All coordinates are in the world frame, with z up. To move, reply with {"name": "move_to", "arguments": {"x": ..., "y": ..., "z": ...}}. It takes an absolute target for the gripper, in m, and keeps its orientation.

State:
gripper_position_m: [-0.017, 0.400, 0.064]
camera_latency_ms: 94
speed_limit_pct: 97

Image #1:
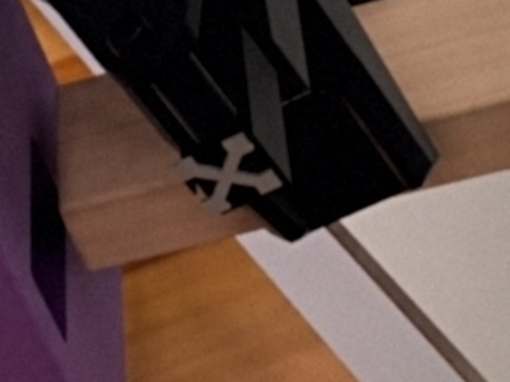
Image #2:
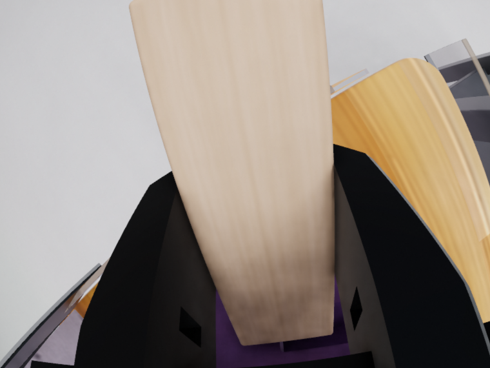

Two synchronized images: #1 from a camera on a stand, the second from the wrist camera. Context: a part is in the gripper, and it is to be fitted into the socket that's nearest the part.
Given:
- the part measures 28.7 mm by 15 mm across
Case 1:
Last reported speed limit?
97%

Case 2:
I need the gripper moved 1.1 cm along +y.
{"name": "move_to", "arguments": {"x": -0.017, "y": 0.411, "z": 0.064}}
